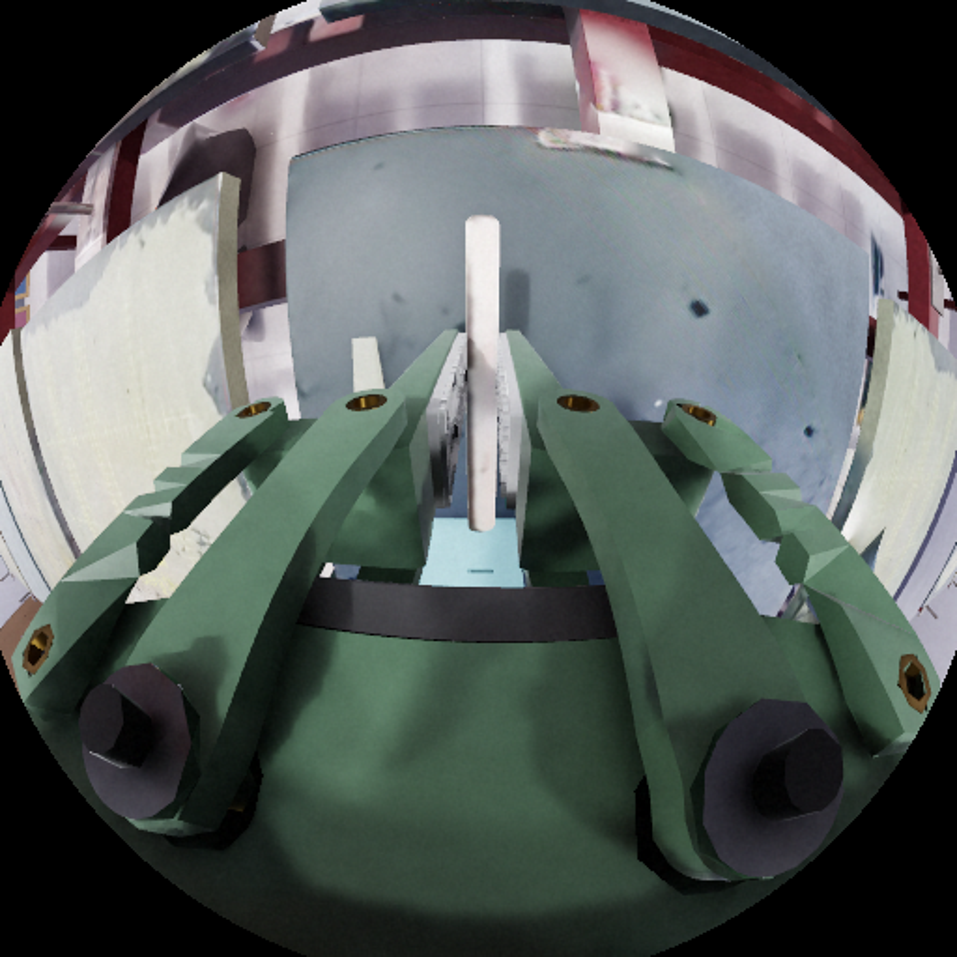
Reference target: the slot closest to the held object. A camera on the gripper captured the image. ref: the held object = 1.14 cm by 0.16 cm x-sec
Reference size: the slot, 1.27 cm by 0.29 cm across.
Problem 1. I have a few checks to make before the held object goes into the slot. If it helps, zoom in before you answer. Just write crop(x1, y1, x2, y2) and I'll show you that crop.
crop(370, 420, 570, 620)
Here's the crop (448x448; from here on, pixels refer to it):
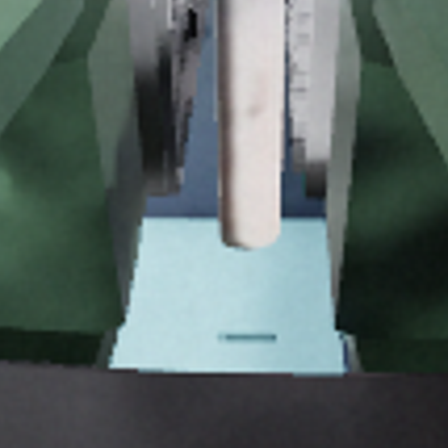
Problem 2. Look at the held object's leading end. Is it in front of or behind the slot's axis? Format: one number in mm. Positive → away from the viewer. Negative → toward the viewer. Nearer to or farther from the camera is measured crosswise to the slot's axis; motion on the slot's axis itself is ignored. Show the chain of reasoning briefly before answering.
Leading end at (249, 248), slot at (246, 337)
Gap along the axis ≈ 25.2 mm
Pushed straight in, it lands at (249, 347)
Its miss has a component of 10.4 px toward the viewer
Scale that way ≈ 3.07 px/mm
Offset = 10.4 / 3.07 = 3.4 mm
So: -3.4
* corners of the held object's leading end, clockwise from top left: (223, 248), (273, 244), (274, 248), (224, 252)
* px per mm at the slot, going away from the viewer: 3.0
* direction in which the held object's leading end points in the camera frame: [0.00, 0.90, 0.43]
